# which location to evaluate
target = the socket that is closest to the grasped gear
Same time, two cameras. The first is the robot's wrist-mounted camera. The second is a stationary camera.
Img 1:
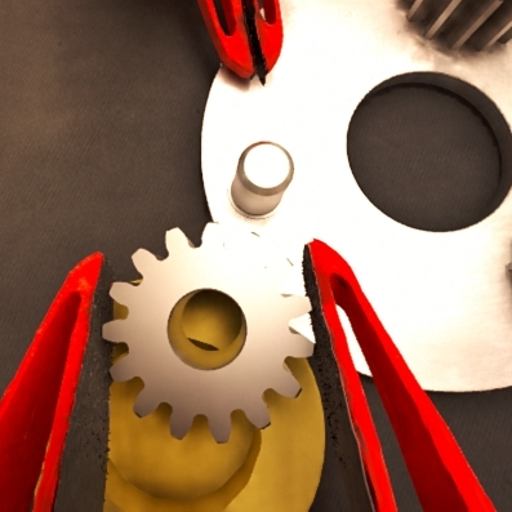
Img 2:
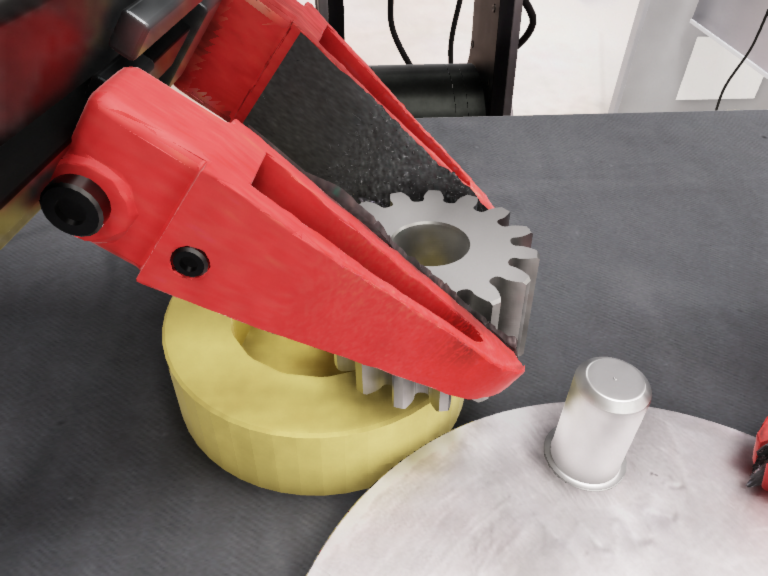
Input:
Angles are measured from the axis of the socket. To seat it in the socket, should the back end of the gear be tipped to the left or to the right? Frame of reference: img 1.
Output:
right

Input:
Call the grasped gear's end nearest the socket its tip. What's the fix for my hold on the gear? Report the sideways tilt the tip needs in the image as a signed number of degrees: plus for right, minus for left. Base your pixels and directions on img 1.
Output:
-2°

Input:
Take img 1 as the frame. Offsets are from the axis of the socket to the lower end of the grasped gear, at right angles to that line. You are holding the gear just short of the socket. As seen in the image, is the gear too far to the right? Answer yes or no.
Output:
Yes

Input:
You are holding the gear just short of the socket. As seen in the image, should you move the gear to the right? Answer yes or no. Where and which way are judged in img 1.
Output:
No

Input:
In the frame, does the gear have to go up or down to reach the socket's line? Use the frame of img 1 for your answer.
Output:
It has to go down in the frame.

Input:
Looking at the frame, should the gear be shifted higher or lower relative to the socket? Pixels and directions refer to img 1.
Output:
Lower

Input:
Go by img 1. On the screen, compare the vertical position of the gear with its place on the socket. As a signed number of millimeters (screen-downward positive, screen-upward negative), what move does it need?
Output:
+25.7 mm

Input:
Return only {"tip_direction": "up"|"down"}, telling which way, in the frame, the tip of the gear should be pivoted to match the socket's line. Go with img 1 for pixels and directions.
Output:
{"tip_direction": "down"}
